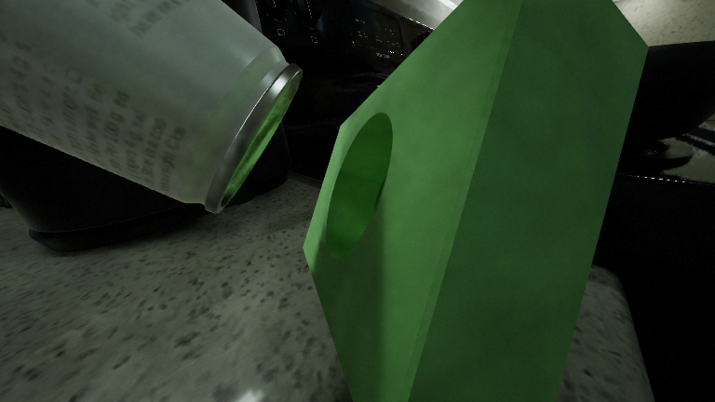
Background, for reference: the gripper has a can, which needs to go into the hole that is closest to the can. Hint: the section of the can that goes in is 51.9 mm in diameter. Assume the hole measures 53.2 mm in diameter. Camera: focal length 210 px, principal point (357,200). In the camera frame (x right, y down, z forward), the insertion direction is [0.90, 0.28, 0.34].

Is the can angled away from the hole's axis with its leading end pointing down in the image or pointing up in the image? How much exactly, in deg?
Down, 12.8°
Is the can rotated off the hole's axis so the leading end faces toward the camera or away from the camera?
Away
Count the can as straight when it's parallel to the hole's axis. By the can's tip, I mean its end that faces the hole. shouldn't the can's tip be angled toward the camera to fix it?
yes
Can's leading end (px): (262,143)
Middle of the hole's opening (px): (351,184)
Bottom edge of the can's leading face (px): (221,211)
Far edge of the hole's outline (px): (336,178)
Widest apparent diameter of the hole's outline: 152 px
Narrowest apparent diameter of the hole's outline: 47 px
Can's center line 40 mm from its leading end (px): (104,48)
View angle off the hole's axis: 72.9°
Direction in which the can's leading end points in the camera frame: [0.78, 0.47, 0.40]
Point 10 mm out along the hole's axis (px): (325,175)
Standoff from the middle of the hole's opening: 32 mm
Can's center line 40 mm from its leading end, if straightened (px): (98,85)
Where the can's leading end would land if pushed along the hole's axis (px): (353,176)
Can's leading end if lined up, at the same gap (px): (258,152)
